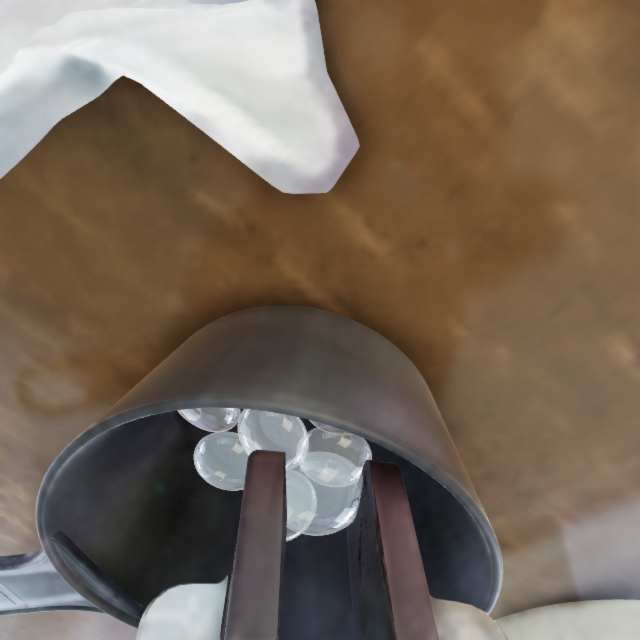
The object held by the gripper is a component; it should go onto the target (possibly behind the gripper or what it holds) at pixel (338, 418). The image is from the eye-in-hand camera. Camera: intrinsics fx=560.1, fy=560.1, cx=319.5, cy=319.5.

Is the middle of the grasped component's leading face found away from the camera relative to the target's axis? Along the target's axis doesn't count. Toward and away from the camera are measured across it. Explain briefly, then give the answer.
Leading end at (317, 480), target at (338, 418)
Gap along the axis ≈ 17.3 mm
Pushed straight on, it lands at (327, 419)
Its miss has a component of 2.6 px away from the camera
Scale that way ≈ 3.14 px/mm
Offset = 2.6 / 3.14 = 0.8 mm
Final answer: yes
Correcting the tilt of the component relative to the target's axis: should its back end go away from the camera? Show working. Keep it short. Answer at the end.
Leading end at (317, 480)
10 mm back along its center line: (318, 520)
If it were straight, that would be at (309, 524)
The difference has a component of 4.5 px toward the camera
At about 3.22 px/mm, that's 4.5 / 3.22 = 1.4 mm
Its back end leans asin(1.4 / 10) = 8° that way, so its leading end points away from the camera
Final answer: yes
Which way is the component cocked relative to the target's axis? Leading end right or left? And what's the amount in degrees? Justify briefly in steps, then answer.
Leading end at (317, 480)
10 mm back along its center line: (318, 520)
If it were straight, that would be at (309, 524)
The difference has a component of 8.4 px right
At about 5.38 px/mm, that's 8.4 / 5.38 = 1.6 mm
Its back end leans asin(1.6 / 10) = 9° that way, so its leading end points left
Final answer: left, 9°
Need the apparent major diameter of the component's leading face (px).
89 px
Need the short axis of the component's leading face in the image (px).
66 px
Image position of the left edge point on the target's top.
(313, 414)
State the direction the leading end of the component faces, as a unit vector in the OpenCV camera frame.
[-0.04, -0.47, 0.88]
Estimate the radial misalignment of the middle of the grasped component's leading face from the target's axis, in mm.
2.6 mm
